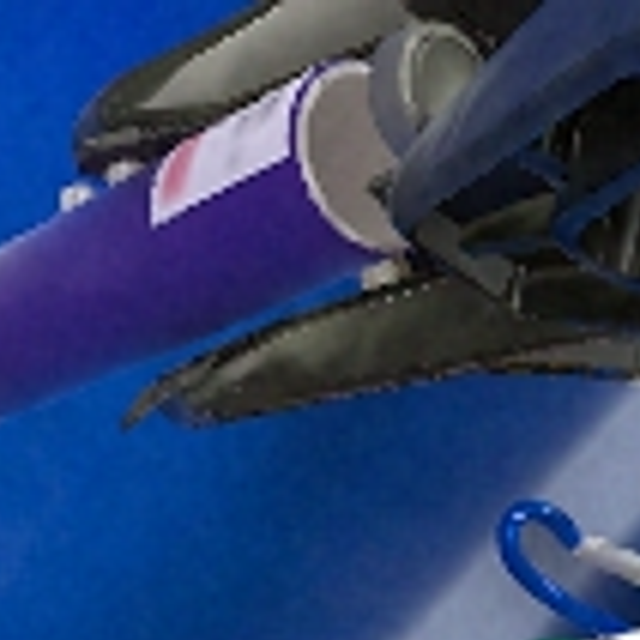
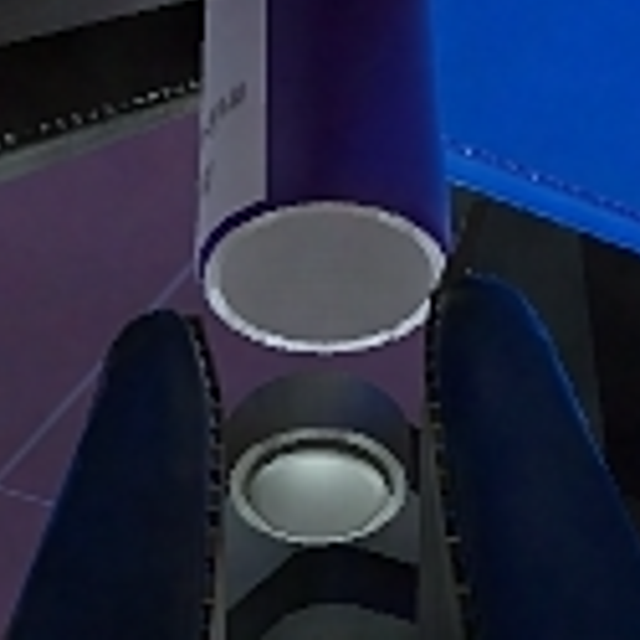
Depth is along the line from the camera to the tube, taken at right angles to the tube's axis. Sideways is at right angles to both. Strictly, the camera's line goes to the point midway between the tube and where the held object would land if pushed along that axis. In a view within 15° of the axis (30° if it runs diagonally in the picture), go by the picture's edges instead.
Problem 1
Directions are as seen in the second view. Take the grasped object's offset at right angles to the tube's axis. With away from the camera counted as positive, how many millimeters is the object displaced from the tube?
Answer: 2 mm
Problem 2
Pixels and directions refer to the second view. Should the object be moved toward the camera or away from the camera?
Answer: toward the camera
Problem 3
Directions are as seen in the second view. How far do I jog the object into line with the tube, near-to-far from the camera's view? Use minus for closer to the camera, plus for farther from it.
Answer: -2 mm
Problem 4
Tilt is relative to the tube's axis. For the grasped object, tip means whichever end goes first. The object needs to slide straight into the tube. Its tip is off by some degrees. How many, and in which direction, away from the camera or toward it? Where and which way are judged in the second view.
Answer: 6 degrees, away from the camera.
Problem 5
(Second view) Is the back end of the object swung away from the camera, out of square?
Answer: No
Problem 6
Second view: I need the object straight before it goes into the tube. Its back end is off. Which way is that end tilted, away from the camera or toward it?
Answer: Toward the camera.
